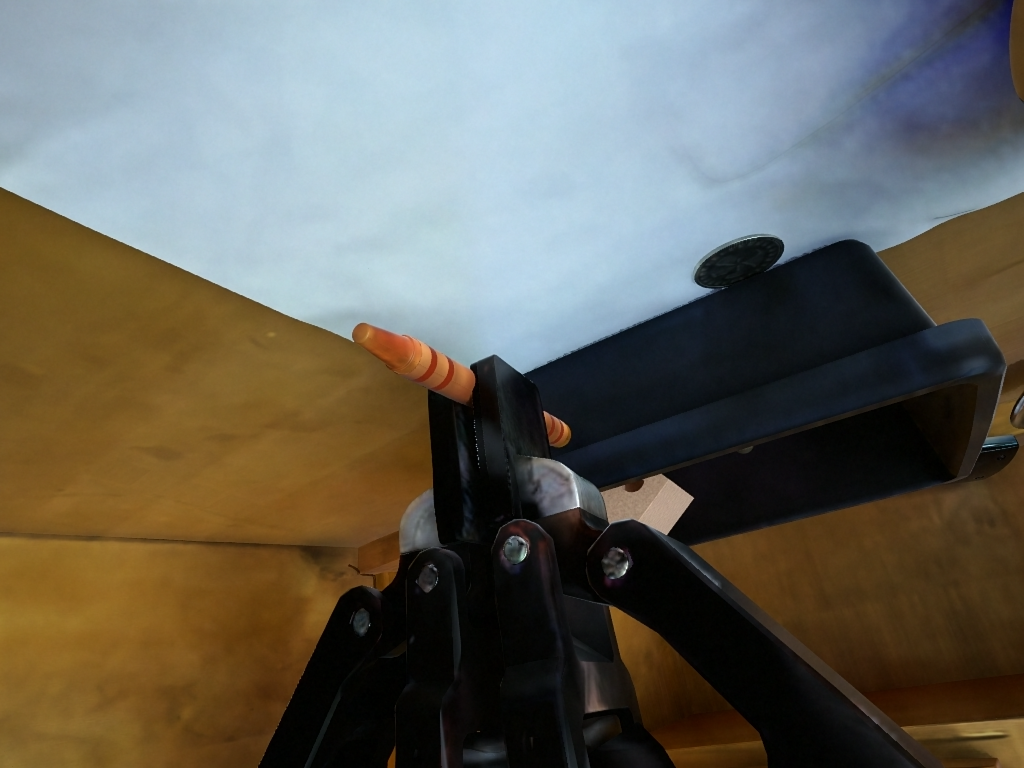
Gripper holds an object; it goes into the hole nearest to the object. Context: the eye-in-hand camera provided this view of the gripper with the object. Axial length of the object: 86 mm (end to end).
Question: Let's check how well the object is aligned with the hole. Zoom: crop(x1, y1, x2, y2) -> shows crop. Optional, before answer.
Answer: crop(510, 410, 650, 550)
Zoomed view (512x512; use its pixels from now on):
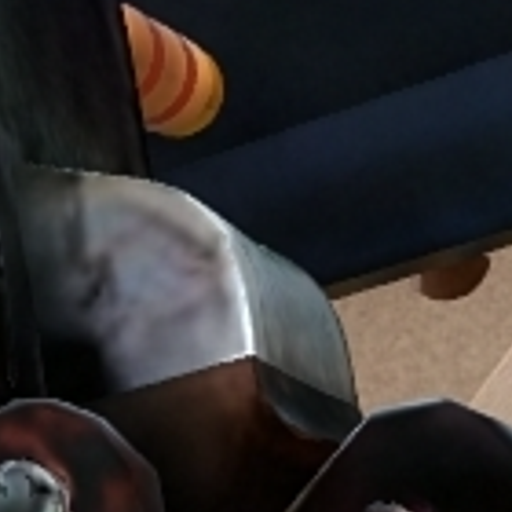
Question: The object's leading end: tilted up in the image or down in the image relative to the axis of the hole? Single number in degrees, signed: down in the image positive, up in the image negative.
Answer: -2
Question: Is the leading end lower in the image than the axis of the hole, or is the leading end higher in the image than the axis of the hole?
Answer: lower
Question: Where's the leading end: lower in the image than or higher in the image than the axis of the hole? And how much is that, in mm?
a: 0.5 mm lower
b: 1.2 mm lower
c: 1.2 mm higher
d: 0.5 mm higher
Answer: b
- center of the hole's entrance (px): x=443, y=253
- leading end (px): x=181, y=92
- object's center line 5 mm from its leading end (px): x=155, y=78
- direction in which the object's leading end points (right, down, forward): [0.47, 0.28, 0.83]
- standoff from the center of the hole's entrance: 75.2 mm
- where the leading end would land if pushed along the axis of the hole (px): x=456, y=263
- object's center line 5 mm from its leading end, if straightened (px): x=156, y=76
